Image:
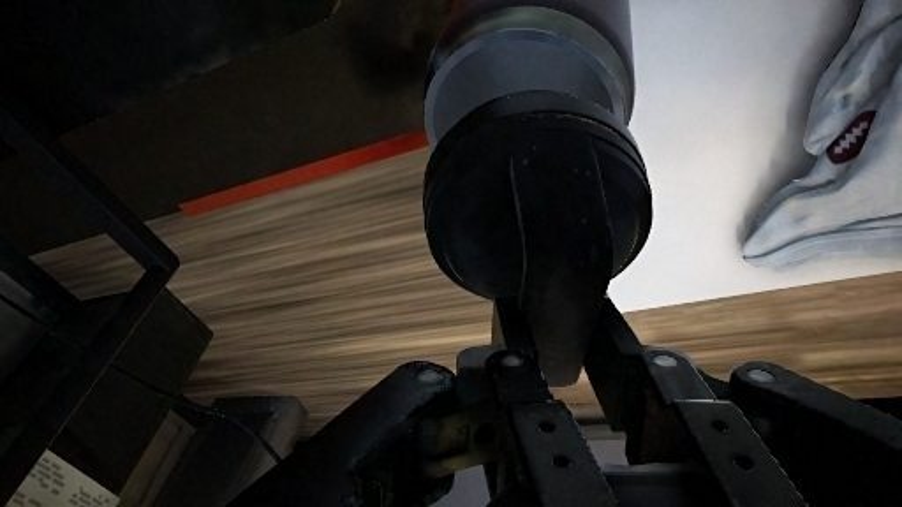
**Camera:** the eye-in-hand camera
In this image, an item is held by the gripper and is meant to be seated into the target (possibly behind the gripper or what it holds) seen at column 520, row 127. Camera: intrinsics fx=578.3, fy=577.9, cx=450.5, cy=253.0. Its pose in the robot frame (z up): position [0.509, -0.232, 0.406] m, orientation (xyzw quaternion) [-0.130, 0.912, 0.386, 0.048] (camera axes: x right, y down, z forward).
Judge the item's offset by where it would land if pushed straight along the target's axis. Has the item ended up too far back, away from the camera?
Yes

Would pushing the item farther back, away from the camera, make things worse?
Yes

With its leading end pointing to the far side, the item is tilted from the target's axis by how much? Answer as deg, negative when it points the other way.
-1

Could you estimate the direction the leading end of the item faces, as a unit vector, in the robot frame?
[0.20, 0.01, -0.98]

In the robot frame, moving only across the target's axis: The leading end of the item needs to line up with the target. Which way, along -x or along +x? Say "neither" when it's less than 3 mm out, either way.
+x

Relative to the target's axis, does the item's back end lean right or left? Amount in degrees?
right, 11 degrees

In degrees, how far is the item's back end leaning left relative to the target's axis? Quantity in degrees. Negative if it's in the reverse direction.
-11
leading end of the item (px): (528,173)
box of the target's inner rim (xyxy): [432, 39, 614, 198]
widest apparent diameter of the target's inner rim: 182 px
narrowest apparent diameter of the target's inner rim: 158 px
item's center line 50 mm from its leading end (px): (545,275)
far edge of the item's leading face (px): (515,239)
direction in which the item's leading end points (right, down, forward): [-0.01, -0.73, 0.68]
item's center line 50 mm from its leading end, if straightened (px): (513,269)
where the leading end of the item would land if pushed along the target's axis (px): (533,142)
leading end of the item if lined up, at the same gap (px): (515,158)
